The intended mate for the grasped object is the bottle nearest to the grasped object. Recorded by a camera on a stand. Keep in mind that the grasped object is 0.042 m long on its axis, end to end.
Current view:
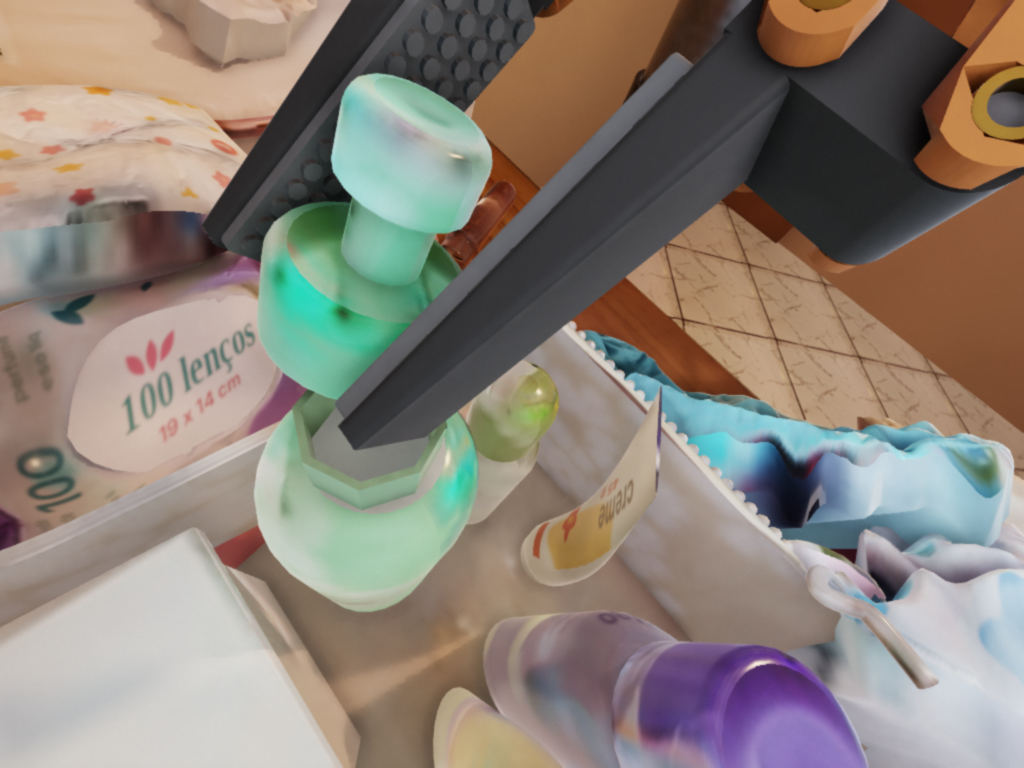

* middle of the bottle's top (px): (372, 416)
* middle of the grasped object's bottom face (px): (358, 333)
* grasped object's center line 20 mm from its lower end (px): (384, 251)
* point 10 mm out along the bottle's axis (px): (371, 391)
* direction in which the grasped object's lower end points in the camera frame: [-0.46, 0.58, 0.67]
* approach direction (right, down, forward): [-0.26, 0.49, 0.83]
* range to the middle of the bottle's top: 8.3 cm
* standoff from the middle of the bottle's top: 5.7 mm
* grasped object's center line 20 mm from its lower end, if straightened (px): (352, 255)
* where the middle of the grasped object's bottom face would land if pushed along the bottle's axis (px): (359, 349)
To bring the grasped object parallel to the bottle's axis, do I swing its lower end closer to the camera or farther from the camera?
farther
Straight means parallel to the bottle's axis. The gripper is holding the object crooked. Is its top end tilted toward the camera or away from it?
away
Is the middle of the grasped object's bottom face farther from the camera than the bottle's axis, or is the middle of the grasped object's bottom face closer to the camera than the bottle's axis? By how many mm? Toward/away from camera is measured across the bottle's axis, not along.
15.3 mm farther
